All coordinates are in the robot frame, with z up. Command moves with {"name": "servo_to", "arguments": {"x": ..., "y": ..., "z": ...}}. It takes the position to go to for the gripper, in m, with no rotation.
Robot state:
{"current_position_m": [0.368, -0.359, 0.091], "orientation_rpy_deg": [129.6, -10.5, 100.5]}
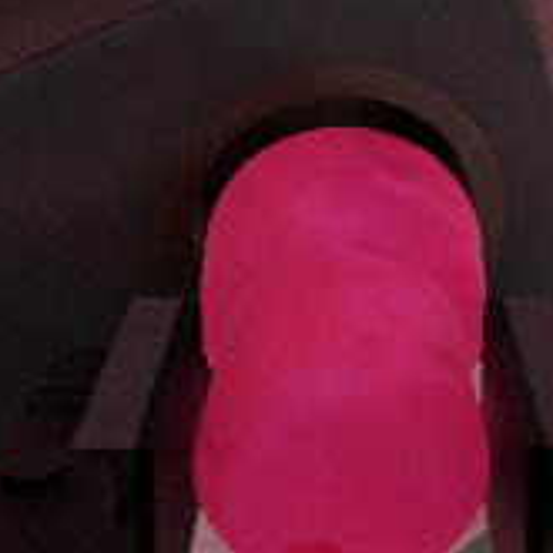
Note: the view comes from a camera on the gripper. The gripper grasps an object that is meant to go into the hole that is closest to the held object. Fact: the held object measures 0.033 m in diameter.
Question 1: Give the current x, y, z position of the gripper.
[0.368, -0.359, 0.091]
